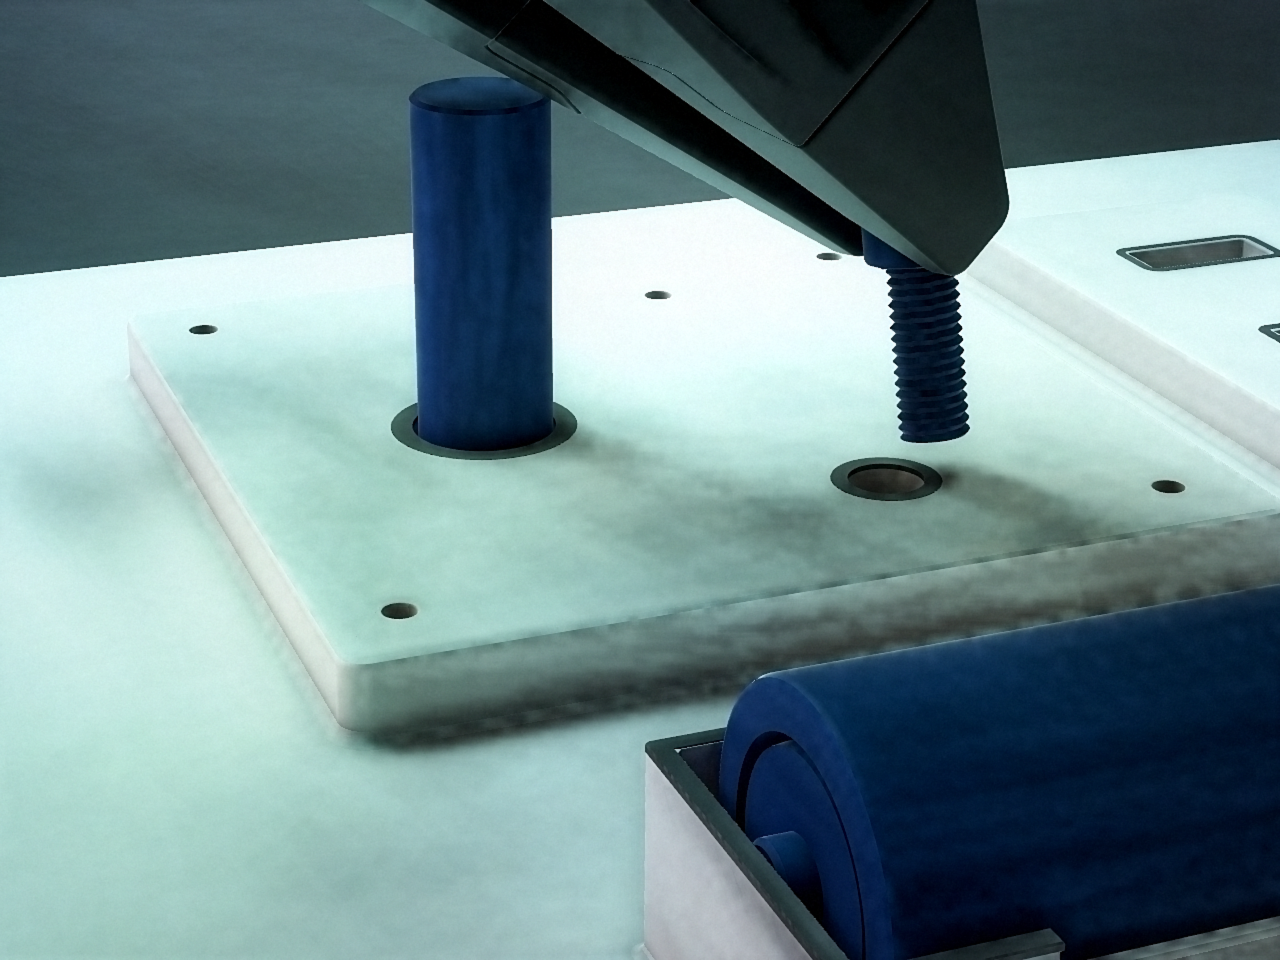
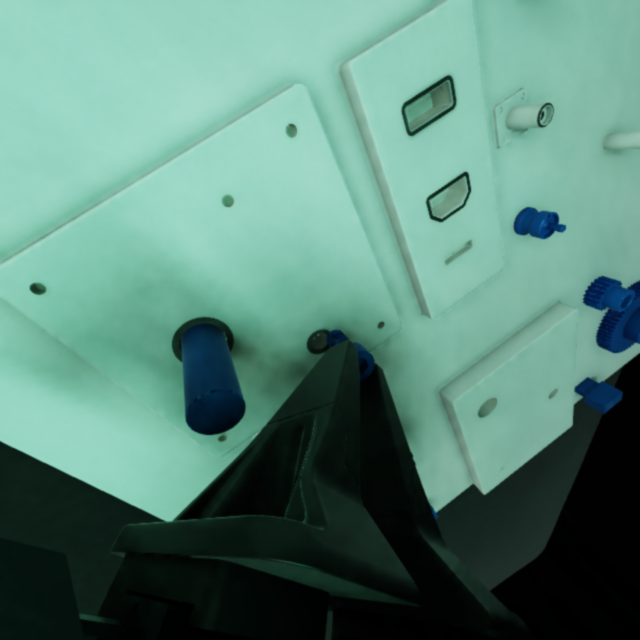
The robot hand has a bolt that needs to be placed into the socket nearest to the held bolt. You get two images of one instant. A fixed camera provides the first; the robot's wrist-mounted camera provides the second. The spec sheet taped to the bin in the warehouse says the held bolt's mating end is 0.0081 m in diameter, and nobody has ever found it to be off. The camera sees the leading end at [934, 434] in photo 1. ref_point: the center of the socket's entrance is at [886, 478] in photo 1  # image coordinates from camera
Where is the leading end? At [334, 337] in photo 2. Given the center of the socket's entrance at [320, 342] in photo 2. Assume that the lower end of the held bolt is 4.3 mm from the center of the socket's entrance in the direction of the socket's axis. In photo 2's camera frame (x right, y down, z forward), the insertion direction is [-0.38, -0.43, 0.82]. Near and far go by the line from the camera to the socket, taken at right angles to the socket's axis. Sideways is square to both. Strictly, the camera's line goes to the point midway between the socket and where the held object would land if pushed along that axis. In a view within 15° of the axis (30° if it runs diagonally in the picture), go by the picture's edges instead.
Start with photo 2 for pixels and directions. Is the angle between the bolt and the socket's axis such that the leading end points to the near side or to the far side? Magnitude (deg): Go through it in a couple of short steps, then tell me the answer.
If it were straight, the bolt would be seen about 39° from end-on
It's seen about 28° from end-on
Its tail end leans 39 - 28 = 11° to the near side, so its leading end points to the far side
So: Far side, 11 degrees
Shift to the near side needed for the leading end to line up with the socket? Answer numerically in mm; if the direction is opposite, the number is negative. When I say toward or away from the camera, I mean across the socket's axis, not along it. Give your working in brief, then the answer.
Photo 2: leading end at [334, 337], socket at [320, 342]
Photo 1: leading end at [934, 434], socket at [886, 478]
Let g be the gap along the axis, d the offset away from photo 2's camera, and s the offset to the right in photo 2
s ≈ 6.3 mm
In photo 2 it looks 2.4 mm out along the axis: 0.62 g + 0.78 d - 0.03 s = 2.4
In photo 1 it looks 5.3 mm out along the axis: 0.92 g - 0.32 d + 0.21 s = 5.3
Solving: g = 4.3 mm, d = -0.1 mm
So: -0.1
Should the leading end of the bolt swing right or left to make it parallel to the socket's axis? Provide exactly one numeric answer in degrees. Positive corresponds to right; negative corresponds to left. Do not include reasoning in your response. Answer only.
-1
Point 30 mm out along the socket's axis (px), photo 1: [898, 225]
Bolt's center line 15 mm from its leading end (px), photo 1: [924, 305]
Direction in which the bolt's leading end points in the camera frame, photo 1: [0.10, 0.97, 0.24]
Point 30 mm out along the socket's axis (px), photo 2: [350, 381]
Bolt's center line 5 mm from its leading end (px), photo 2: [338, 341]
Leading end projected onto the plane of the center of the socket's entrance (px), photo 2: [330, 333]
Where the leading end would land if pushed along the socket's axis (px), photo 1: [932, 468]
